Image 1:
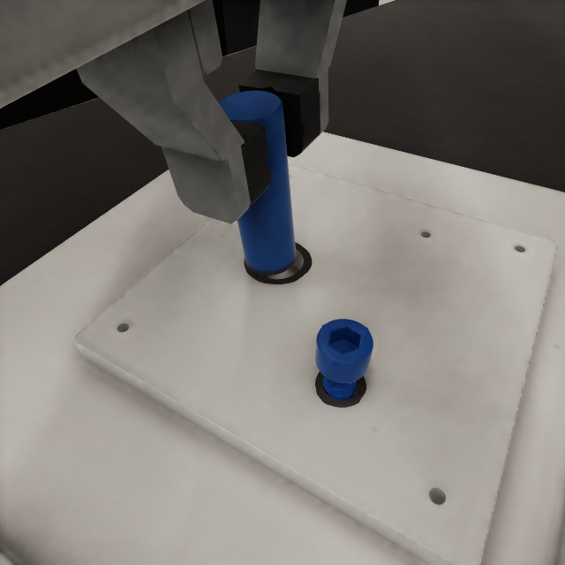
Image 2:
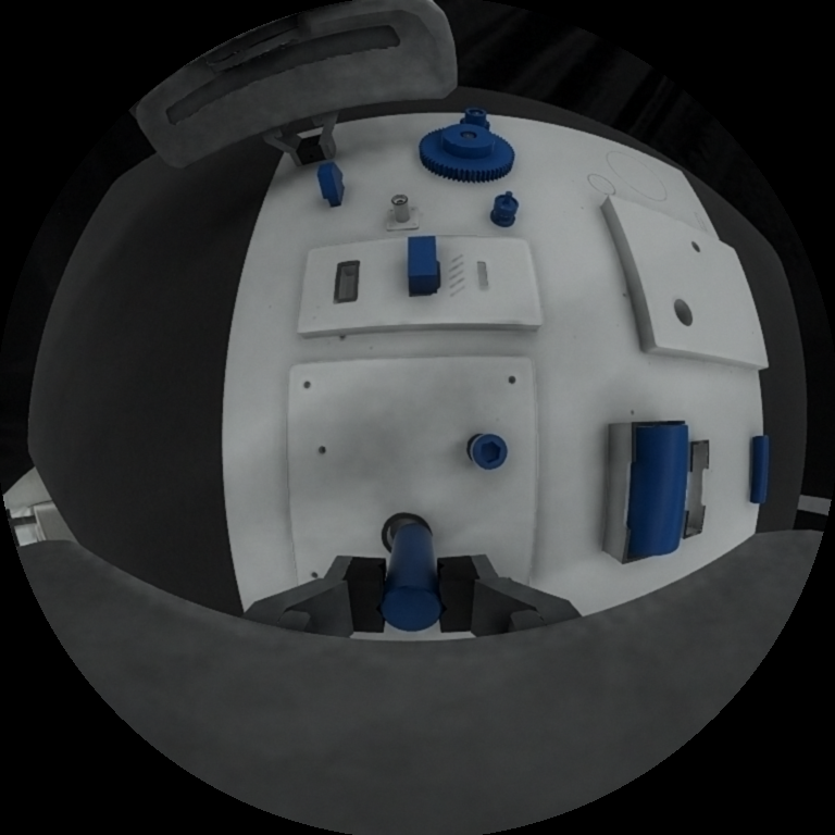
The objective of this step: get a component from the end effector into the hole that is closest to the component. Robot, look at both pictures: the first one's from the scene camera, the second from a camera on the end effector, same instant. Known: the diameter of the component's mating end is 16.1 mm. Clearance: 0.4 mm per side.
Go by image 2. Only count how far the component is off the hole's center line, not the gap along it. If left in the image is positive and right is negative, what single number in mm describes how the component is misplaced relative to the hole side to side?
-3 mm
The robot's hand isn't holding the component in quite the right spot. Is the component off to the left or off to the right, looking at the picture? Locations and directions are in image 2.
It's off to the right.
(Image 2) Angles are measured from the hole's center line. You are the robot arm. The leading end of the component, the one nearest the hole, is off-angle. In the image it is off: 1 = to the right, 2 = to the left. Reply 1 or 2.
2
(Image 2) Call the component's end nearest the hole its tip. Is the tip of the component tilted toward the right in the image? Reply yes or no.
no
